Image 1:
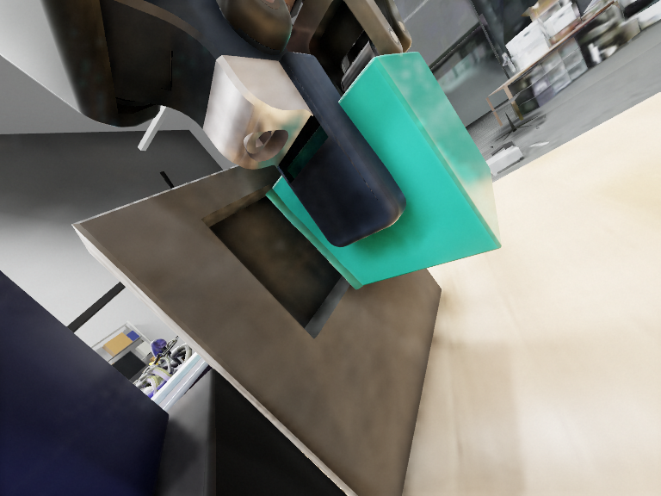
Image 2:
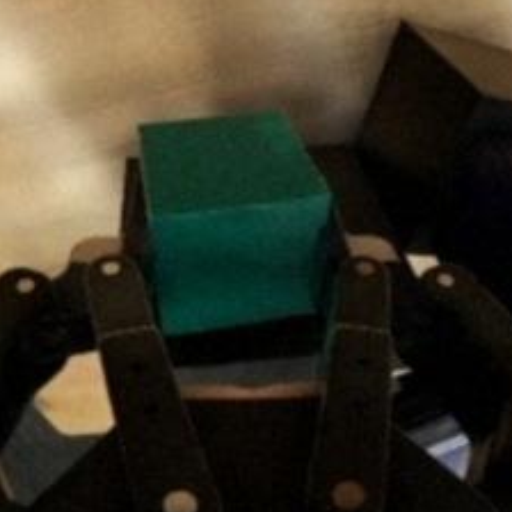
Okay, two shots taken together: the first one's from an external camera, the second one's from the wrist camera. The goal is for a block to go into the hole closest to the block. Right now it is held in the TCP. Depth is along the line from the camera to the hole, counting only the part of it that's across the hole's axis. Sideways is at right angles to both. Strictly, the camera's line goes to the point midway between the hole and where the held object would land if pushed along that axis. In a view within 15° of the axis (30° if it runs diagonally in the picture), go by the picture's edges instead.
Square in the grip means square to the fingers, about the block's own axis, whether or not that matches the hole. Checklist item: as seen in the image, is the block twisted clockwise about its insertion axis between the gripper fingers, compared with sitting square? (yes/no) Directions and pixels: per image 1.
No
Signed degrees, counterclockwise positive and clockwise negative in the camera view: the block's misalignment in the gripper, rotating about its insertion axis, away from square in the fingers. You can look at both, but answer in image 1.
9°
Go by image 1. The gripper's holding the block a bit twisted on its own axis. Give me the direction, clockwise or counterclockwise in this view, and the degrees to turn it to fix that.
Clockwise, 9°
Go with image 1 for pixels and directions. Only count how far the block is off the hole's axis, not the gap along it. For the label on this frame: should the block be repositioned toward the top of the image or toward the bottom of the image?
Bottom
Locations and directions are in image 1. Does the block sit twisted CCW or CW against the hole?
It sits twisted 6° CCW.
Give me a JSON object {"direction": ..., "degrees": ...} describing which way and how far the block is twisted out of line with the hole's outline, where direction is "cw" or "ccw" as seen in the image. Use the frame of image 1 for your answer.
{"direction": "ccw", "degrees": 6}
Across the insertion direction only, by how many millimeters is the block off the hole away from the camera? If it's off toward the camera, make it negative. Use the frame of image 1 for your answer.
+20 mm
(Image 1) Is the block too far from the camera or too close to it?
Too far from the camera, by 20 mm.
